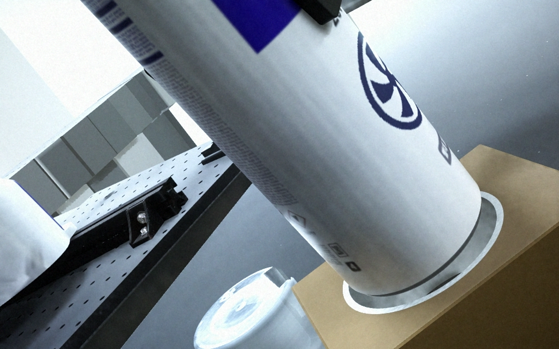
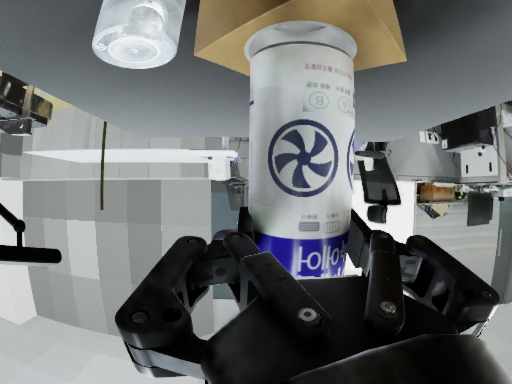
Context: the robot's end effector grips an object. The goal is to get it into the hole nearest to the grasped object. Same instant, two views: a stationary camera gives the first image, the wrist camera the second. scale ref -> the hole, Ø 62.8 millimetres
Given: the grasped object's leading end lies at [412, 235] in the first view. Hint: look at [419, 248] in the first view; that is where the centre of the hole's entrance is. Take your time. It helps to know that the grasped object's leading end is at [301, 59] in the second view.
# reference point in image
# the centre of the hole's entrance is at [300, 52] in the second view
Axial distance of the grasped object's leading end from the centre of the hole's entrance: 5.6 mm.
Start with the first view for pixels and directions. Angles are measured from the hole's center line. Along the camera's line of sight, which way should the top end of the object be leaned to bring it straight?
Away from the camera

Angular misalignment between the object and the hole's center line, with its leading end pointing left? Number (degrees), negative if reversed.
-5.0

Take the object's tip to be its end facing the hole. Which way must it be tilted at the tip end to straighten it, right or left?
left

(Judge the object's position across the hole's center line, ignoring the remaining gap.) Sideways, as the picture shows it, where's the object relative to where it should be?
Too far right

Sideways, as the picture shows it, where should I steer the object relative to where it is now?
Further left
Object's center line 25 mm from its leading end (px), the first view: [374, 190]
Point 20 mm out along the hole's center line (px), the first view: [391, 208]
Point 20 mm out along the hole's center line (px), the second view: [302, 82]
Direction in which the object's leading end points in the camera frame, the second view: [0.02, -0.99, -0.14]
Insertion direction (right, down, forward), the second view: [0.01, -1.00, 0.00]
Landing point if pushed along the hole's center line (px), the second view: [301, 52]
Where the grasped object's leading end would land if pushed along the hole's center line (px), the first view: [420, 246]
